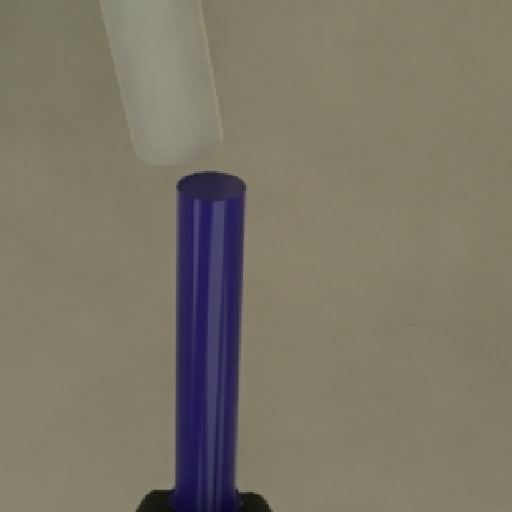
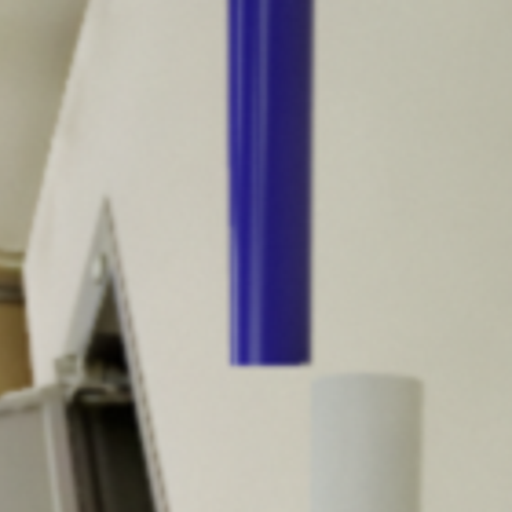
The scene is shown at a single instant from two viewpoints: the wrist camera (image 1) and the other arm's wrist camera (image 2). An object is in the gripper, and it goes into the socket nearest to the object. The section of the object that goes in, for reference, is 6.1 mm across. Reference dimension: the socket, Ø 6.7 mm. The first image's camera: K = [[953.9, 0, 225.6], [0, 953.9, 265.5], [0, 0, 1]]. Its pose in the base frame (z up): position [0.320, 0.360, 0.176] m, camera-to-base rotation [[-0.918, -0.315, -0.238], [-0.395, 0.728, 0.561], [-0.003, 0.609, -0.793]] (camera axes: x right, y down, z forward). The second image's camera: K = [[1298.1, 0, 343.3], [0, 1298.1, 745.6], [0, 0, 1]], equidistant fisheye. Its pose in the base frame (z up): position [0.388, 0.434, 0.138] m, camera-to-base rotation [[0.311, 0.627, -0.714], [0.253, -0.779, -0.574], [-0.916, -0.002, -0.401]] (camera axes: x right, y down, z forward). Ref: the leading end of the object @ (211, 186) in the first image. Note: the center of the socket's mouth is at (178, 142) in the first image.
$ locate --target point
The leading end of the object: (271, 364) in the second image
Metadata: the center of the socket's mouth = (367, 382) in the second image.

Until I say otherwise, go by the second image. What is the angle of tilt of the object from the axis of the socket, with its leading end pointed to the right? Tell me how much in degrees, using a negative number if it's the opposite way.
1
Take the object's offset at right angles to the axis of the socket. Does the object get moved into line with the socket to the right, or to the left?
right
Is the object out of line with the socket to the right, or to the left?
left
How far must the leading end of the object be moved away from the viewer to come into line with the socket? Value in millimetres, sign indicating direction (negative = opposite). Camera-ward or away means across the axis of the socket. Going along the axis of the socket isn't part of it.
-0.3
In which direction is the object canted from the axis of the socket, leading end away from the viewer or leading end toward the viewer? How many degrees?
away, 11°
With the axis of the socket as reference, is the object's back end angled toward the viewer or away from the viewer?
toward
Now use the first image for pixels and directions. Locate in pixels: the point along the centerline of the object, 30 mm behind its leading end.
(205, 453)
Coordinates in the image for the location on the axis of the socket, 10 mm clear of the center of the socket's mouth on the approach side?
(197, 233)
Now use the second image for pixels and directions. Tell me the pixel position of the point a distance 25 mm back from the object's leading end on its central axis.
(271, 30)
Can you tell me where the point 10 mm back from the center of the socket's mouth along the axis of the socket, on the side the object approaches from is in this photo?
(370, 250)
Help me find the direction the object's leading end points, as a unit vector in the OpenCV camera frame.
[0.00, 0.95, 0.32]
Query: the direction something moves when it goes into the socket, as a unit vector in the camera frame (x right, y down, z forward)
[-0.02, 0.99, 0.12]
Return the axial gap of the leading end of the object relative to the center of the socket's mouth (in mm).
1.2 mm
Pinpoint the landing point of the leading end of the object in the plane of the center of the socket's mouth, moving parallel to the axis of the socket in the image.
(270, 381)
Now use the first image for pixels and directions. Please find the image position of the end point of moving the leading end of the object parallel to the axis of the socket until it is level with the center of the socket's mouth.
(209, 173)
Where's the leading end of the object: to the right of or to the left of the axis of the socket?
right
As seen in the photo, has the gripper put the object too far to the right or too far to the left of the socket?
It has put it too far to the right.
